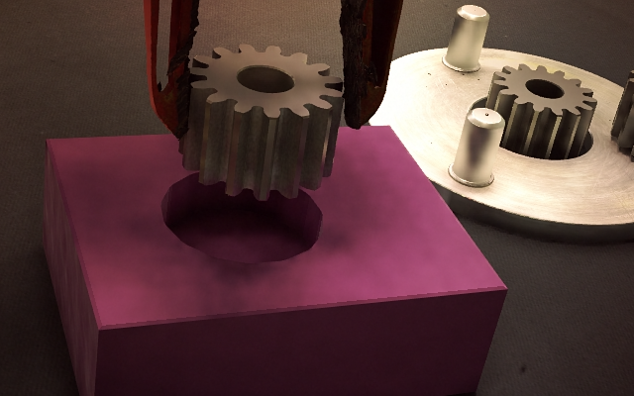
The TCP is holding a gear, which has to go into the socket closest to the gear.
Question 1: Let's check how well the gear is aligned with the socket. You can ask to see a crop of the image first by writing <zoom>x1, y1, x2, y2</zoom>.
<zoom>110, 30, 410, 330</zoom>
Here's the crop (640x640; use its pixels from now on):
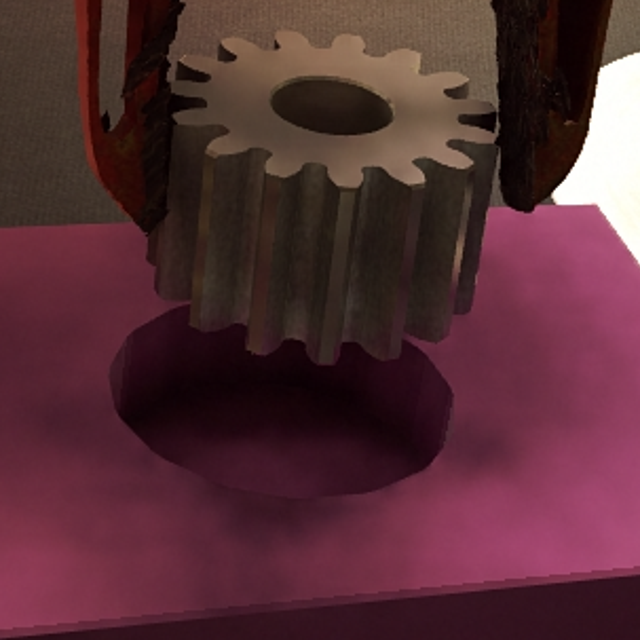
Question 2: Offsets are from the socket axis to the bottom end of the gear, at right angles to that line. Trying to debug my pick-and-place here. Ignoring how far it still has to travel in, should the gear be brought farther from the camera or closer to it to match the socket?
Farther
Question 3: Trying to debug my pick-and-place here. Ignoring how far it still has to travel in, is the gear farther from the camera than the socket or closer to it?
Closer
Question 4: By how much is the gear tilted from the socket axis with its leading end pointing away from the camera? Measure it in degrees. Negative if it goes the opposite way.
-0.9
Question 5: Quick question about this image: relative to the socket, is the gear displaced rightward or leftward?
It's displaced rightward.
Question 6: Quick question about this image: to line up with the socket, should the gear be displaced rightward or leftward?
It should be displaced leftward.
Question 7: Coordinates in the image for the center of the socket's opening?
[283, 391]
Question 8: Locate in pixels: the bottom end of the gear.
[311, 276]
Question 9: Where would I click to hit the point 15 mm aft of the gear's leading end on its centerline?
[323, 174]
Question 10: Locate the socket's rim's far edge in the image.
[297, 299]
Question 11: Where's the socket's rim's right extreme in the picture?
[456, 416]
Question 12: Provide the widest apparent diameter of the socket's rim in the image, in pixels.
349
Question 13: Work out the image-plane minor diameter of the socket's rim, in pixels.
196
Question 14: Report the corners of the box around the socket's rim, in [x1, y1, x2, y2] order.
[109, 296, 454, 496]
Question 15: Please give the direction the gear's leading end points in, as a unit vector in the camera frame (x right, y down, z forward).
[-0.13, 0.83, 0.53]
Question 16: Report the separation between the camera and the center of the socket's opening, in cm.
33.2 cm
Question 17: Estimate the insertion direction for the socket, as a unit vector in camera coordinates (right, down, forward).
[-0.15, 0.82, 0.55]
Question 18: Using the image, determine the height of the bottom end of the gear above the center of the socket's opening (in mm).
20
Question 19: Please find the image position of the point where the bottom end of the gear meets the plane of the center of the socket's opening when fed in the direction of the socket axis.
[292, 401]
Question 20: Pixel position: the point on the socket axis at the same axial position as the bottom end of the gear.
[302, 267]
